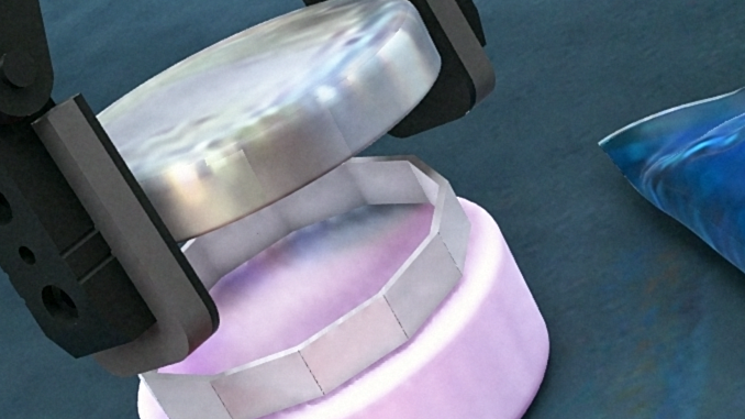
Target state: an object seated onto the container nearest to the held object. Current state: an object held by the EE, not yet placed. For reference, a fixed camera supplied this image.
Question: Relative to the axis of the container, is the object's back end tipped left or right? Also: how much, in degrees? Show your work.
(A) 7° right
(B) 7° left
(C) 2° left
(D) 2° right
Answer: Leading end at [252, 152]
10 mm back along its center line: [221, 92]
If it were straight, that would be at [220, 96]
The difference has a component of 2.9 px right
At about 7.02 px/mm, that's 2.9 / 7.02 = 0.4 mm
Its back end leans asin(0.4 / 10) = 2° that way, so its leading end points left
Answer: D
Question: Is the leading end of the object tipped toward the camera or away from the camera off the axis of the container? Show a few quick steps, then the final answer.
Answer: If it were straight, the object would be seen about 67° from end-on
It's seen about 76° from end-on
Its back end leans 76 - 67 = 9° away from the camera, so its leading end points toward the camera
Answer: toward
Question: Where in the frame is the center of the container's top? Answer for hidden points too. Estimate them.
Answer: [283, 263]
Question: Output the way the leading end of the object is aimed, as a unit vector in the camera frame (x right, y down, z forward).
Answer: [0.44, 0.85, 0.29]
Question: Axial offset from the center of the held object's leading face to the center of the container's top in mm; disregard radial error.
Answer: 17.8 mm
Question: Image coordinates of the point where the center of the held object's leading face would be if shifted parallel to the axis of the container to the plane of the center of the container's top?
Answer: [308, 249]
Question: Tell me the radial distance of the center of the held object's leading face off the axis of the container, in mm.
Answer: 4.2
